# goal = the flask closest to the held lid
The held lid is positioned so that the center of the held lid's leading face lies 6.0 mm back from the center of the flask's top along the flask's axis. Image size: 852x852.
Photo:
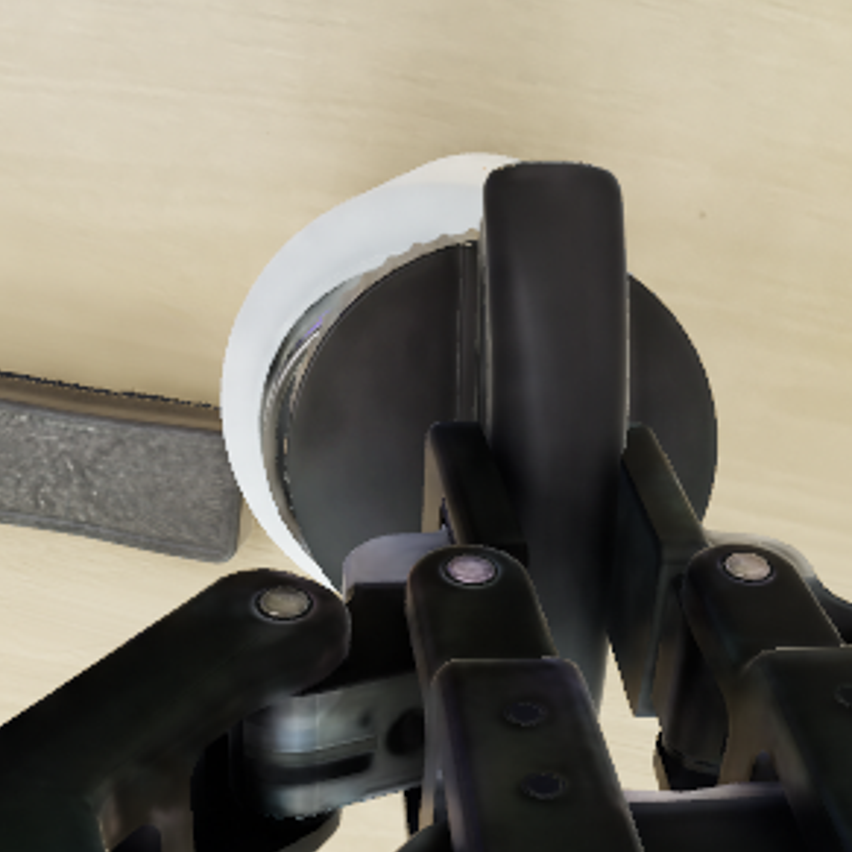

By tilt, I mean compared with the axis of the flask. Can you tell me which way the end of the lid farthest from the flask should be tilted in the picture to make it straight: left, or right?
Left

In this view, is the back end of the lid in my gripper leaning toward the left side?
No

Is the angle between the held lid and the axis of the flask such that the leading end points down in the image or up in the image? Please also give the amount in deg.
Down, 1 degree

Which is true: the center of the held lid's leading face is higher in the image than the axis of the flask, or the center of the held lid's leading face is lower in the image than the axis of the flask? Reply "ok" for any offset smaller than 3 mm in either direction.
Higher

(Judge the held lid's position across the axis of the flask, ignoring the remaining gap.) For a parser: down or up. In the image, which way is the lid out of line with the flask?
up

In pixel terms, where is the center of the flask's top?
[424, 454]

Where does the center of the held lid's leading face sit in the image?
[491, 429]

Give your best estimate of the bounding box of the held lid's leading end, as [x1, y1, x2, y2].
[288, 226, 686, 620]

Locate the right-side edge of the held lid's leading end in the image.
[687, 431]

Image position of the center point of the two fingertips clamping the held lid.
[535, 488]

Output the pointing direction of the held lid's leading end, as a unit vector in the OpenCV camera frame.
[0.03, -0.19, 0.98]

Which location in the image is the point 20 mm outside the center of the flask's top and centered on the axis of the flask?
[413, 486]

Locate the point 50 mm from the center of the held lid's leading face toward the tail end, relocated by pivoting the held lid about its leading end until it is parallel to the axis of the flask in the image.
[479, 520]

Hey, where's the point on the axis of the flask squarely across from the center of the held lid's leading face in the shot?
[421, 463]

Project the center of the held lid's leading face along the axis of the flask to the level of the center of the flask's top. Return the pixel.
[492, 421]
